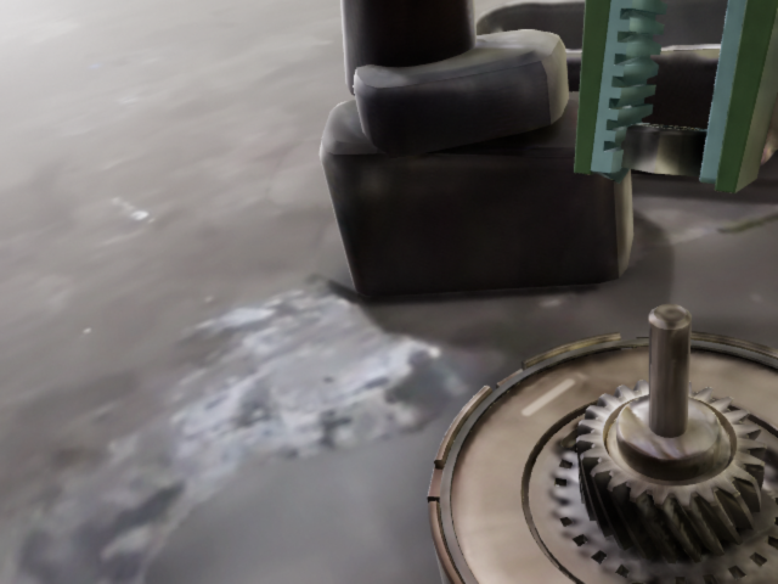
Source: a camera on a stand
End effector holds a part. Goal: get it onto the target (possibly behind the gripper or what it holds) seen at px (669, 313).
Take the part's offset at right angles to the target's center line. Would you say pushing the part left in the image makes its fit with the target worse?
Yes

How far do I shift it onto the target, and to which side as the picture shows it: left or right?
1 mm to the right

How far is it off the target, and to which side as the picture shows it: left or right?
1 mm to the left

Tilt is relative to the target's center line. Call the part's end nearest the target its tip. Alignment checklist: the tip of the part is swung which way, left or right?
left

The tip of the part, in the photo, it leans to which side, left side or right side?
left

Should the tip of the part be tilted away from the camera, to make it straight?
Yes

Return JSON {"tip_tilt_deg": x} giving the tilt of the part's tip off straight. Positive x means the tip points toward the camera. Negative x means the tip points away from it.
{"tip_tilt_deg": 23}

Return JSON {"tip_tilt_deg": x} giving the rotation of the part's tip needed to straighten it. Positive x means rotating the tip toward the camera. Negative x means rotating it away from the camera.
{"tip_tilt_deg": -23}
